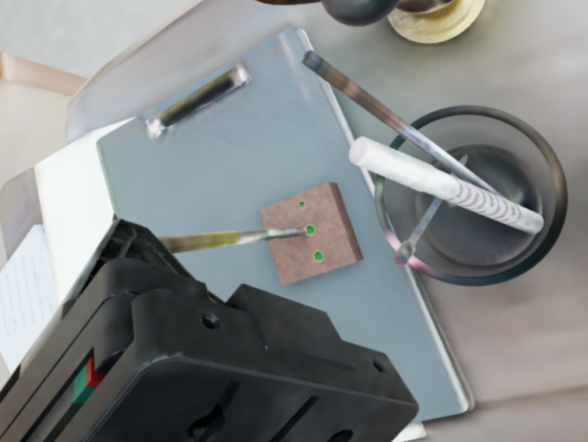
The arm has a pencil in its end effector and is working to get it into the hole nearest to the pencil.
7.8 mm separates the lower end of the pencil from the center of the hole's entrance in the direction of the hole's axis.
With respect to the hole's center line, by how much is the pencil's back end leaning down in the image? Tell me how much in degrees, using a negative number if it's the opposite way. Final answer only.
0
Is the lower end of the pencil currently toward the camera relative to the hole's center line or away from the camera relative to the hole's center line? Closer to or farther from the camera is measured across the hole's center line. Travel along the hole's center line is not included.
toward
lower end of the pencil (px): (308, 230)
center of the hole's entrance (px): (310, 230)
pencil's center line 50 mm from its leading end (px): (277, 233)
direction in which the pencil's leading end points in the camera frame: [0.40, 0.10, 0.91]
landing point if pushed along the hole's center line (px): (312, 229)
